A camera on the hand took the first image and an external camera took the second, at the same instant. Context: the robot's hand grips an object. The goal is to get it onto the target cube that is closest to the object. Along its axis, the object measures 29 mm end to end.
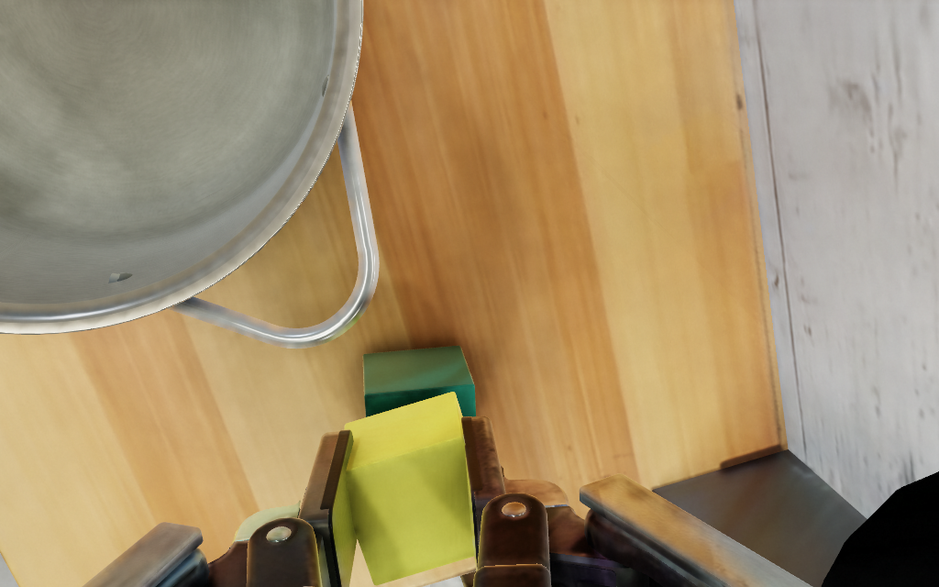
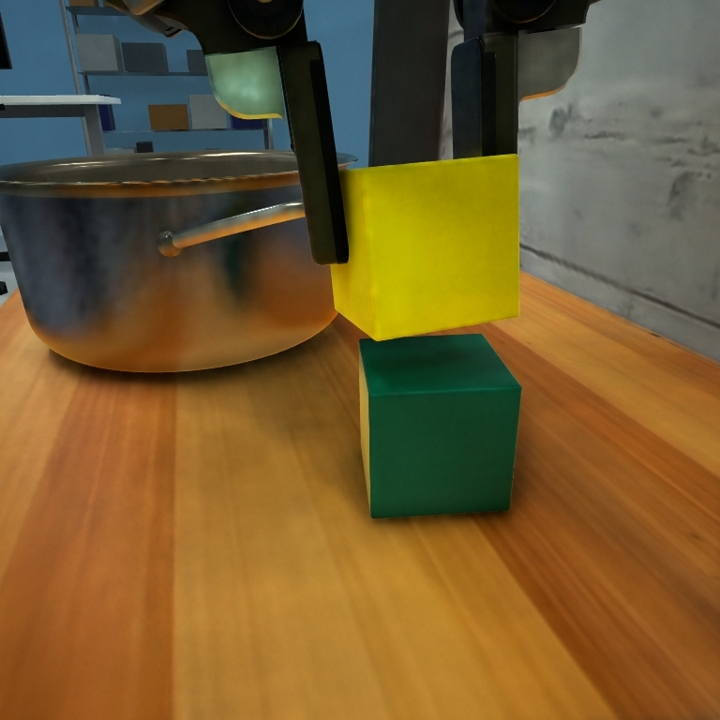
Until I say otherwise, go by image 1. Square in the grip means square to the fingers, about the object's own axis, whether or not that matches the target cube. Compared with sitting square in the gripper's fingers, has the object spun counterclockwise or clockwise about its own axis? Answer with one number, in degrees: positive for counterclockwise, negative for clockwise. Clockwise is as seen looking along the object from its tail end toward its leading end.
11.1

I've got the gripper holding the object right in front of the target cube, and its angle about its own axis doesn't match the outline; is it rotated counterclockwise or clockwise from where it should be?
It's rotated 13.2° counterclockwise from where it should be.

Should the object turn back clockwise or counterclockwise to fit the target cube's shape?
clockwise

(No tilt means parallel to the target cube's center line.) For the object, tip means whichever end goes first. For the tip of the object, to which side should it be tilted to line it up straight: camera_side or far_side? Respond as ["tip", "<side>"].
["tip", "camera_side"]

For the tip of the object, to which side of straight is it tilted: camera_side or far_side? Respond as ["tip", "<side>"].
["tip", "far_side"]

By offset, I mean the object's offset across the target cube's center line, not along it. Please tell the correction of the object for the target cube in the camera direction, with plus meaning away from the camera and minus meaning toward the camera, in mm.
+0.9 mm

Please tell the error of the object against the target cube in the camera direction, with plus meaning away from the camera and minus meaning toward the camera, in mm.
-0.9 mm

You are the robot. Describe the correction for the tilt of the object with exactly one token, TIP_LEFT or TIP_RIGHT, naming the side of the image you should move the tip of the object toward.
TIP_LEFT

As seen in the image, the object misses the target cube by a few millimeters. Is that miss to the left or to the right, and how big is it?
To the left, 2.6 mm
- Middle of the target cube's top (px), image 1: [423, 439]
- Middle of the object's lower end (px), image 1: [416, 457]
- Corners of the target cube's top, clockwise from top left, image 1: [363, 394], [475, 384], [479, 481], [372, 493]
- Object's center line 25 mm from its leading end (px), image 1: [417, 504]
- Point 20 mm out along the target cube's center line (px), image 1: [430, 478]
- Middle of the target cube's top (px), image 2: [432, 359]
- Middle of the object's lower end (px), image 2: [420, 313]
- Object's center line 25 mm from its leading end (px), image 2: [412, 186]
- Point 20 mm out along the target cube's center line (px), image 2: [435, 266]
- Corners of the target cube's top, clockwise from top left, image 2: [357, 337], [483, 332], [524, 386], [367, 394]
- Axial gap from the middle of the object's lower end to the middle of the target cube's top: 10.0 mm
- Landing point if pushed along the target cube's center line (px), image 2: [419, 358]
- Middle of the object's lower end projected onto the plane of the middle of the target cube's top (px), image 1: [413, 438]
